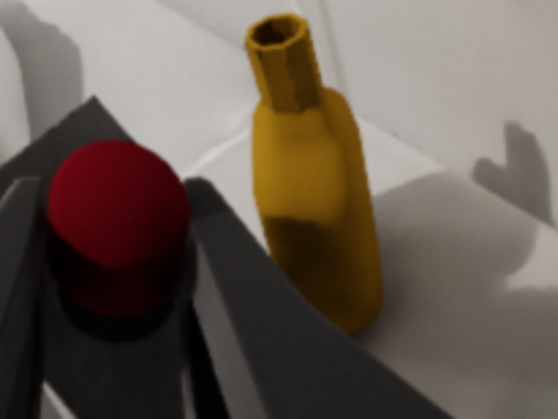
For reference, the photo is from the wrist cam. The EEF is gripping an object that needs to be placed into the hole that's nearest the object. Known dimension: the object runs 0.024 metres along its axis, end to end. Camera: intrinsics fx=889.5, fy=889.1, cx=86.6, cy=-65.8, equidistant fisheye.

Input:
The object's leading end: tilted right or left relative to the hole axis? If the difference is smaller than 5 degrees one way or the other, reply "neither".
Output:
left
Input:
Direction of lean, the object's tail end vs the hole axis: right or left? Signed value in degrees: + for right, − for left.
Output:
8
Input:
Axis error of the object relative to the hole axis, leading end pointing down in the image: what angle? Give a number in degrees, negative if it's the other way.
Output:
3
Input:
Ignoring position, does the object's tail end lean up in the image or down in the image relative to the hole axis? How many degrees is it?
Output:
up, 3 degrees
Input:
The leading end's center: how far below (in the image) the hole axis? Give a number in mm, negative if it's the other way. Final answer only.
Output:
-1.3
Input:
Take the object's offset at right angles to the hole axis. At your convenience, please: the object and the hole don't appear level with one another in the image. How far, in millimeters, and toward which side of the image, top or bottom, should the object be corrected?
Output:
Toward the bottom, 1.3 mm
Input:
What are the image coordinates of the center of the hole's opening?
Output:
(113, 280)
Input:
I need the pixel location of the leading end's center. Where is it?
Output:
(112, 251)
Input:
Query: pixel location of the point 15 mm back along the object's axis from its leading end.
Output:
(126, 223)
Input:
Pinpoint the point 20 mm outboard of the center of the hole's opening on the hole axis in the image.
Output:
(108, 259)
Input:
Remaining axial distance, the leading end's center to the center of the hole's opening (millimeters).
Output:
Can't tell exactly from nearly end-on: roughly 12 to 27 mm. A side view would settle it.
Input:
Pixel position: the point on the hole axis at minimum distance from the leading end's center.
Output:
(109, 261)
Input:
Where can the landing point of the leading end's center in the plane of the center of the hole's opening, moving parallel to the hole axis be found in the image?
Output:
(116, 272)
